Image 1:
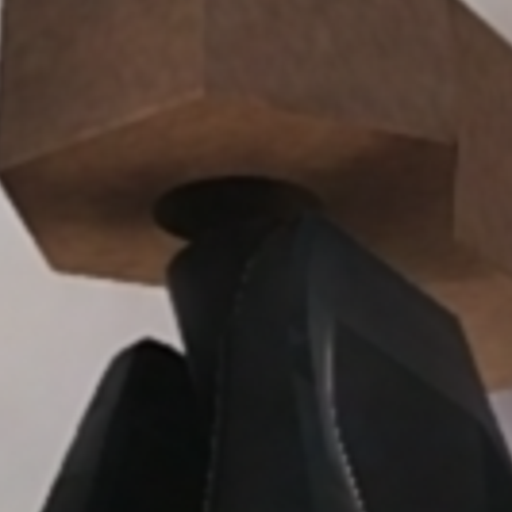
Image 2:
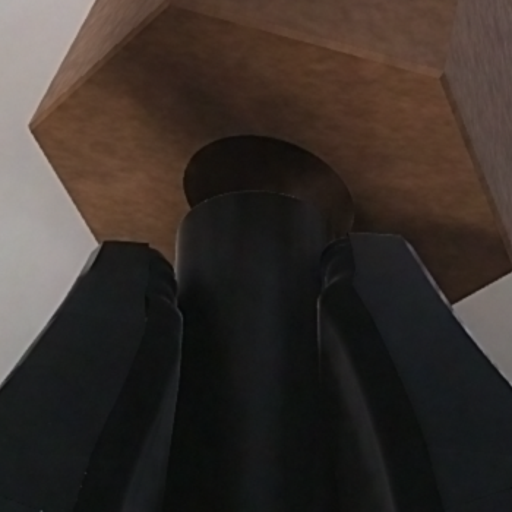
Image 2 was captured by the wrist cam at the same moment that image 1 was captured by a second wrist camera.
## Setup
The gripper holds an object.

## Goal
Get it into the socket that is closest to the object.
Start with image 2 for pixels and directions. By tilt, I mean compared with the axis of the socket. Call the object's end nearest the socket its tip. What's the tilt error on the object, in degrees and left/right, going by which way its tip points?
14° left

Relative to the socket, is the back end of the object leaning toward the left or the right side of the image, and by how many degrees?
Toward the right side, 14 degrees

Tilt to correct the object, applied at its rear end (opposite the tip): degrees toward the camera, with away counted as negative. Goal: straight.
5°
